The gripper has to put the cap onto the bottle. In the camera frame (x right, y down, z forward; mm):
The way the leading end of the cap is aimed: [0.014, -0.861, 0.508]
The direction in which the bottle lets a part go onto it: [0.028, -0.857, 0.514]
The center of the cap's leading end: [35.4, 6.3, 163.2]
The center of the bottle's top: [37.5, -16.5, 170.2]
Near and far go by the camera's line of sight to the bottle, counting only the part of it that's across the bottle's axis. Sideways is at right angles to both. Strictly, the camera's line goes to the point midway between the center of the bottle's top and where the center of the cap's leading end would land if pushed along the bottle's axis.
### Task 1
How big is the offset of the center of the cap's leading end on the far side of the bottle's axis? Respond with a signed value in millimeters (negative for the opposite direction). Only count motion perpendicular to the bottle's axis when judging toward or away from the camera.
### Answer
5
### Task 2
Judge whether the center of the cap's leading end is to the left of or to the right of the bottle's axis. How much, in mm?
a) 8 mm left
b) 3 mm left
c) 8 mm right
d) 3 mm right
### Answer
b
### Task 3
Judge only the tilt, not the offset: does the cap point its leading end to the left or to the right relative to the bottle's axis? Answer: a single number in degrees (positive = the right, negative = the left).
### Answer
-1
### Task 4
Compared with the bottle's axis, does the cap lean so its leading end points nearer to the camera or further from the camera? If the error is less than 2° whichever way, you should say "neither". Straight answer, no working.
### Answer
neither
